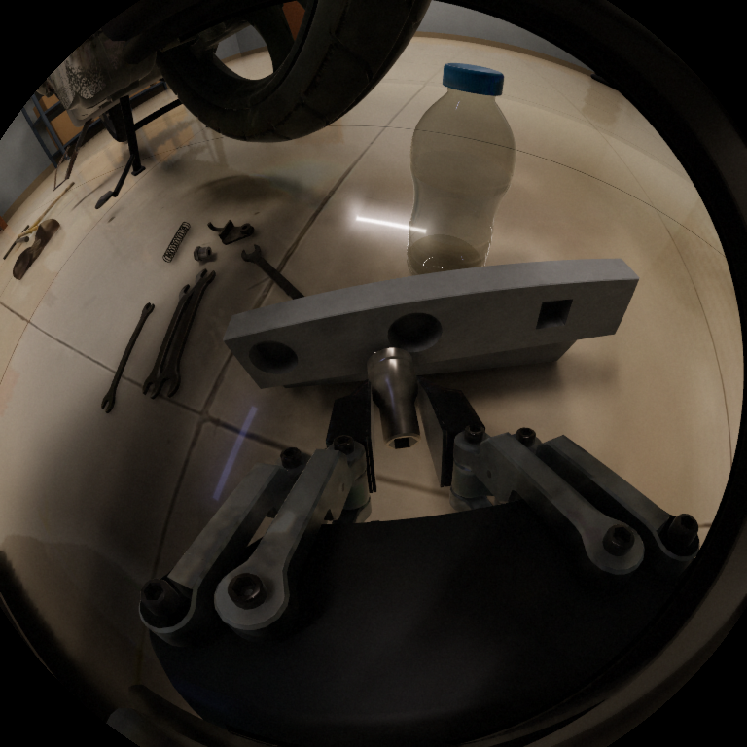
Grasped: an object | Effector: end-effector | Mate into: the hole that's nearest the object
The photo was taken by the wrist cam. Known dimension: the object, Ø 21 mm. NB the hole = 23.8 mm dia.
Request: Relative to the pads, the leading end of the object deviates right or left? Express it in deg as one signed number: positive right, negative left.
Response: -2.7
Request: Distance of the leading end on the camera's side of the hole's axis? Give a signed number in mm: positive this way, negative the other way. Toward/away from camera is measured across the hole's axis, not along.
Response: -13
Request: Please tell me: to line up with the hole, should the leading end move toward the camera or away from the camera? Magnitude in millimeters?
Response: Toward, 13 mm
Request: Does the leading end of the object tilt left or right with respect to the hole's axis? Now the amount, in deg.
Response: Left, 3.1 degrees
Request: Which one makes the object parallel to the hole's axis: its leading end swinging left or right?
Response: Right
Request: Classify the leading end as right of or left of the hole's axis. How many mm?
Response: Left, 13 mm
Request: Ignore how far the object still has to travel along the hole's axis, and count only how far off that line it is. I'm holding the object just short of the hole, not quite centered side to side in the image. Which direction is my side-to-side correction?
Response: Rightward.
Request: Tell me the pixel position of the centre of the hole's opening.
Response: x=415, y=333
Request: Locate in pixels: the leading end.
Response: x=389, y=359
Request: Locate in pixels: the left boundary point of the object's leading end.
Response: x=367, y=363
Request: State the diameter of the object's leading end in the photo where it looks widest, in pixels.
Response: 43 px
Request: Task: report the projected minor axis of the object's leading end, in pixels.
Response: 27 px
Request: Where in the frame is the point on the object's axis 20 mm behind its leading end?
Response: x=395, y=396
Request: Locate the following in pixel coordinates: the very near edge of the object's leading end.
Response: x=386, y=345
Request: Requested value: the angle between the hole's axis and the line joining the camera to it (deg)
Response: 45.3 degrees
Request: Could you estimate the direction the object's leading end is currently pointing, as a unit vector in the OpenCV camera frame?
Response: [-0.10, -0.79, 0.60]
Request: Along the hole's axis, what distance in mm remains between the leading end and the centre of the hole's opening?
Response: 1 mm
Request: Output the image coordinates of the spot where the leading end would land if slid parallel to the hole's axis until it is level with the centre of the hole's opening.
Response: x=389, y=357
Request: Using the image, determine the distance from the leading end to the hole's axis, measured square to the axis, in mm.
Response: 19 mm
